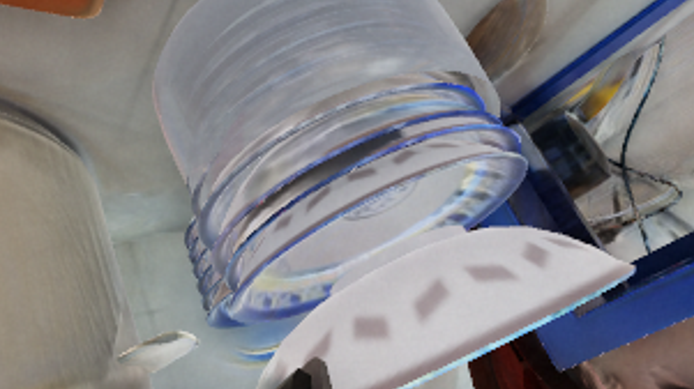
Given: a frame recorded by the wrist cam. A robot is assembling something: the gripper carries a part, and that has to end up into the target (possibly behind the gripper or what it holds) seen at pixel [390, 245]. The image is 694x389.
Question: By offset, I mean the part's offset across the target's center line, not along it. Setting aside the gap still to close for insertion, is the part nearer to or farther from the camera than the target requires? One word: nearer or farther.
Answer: nearer
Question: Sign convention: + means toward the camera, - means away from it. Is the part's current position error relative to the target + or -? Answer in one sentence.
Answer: The error is +.
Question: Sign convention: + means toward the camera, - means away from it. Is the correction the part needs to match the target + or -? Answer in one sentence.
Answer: The correction is -.
